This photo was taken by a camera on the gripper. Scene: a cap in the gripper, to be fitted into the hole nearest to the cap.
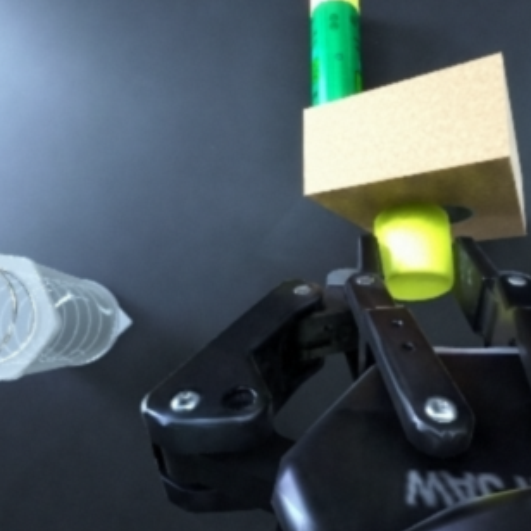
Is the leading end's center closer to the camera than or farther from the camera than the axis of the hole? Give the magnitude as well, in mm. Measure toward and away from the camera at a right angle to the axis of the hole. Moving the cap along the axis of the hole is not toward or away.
Can't tell exactly from this view: somewhere between 25 mm closer and 12 mm closer. I'd look again from closer, or from another side.
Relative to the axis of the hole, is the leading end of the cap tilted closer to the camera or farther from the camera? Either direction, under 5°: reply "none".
farther
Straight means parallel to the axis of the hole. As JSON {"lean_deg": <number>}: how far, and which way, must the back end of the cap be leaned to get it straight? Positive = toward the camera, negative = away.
{"lean_deg": -17}
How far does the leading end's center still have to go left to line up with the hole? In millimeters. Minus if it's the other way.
-11
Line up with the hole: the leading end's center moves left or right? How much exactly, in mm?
11 mm right
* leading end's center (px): [411, 222]
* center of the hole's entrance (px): [436, 216]
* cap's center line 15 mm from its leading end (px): [413, 254]
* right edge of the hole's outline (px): [472, 214]
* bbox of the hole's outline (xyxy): [400, 205, 472, 226]
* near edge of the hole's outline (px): [436, 206]
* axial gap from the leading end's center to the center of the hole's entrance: 6 mm
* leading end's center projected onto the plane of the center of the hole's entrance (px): [410, 209]
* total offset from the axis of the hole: 18 mm
